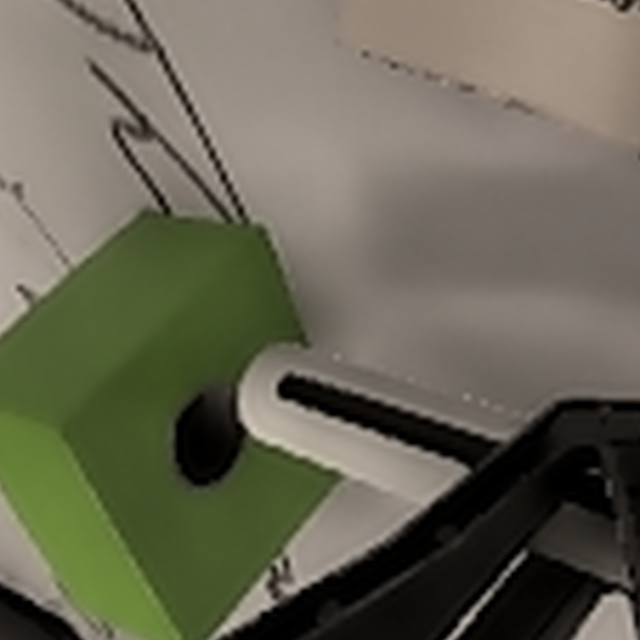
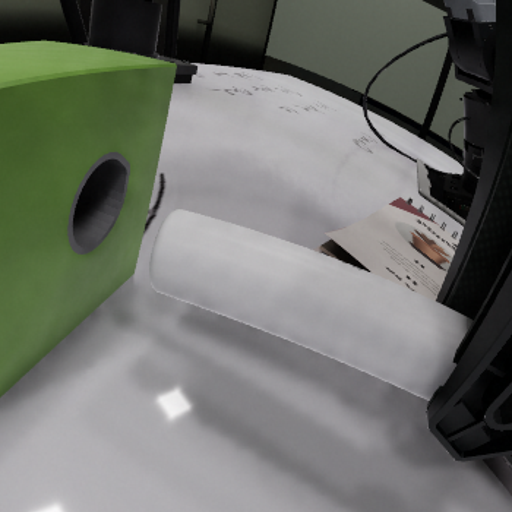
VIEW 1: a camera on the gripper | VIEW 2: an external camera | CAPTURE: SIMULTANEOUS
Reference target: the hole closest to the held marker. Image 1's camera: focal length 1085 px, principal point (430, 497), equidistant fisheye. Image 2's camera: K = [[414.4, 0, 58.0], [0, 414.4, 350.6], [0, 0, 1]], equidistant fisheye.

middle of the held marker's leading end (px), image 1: (272, 390)
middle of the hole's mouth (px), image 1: (209, 436)
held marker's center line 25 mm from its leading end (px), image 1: (378, 427)
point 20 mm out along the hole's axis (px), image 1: (295, 461)
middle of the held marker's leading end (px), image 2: (163, 249)
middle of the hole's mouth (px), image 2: (101, 202)
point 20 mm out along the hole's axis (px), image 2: (201, 246)
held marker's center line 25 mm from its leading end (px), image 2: (286, 289)
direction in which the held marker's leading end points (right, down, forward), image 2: [-0.83, -0.36, 0.44]
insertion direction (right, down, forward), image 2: [-0.80, -0.48, 0.36]
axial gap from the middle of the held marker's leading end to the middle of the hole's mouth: 11.5 mm
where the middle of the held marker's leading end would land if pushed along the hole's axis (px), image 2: (113, 226)
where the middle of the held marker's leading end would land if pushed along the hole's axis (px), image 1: (224, 379)

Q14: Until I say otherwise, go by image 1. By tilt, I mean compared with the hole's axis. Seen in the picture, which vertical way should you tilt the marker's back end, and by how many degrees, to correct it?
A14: Up, 4°

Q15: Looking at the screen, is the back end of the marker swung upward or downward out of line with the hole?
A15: downward

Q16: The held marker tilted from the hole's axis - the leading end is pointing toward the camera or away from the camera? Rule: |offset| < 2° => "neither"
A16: away

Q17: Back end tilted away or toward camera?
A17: toward

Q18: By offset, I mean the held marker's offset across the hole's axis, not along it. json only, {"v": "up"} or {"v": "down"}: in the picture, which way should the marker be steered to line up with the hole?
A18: {"v": "down"}
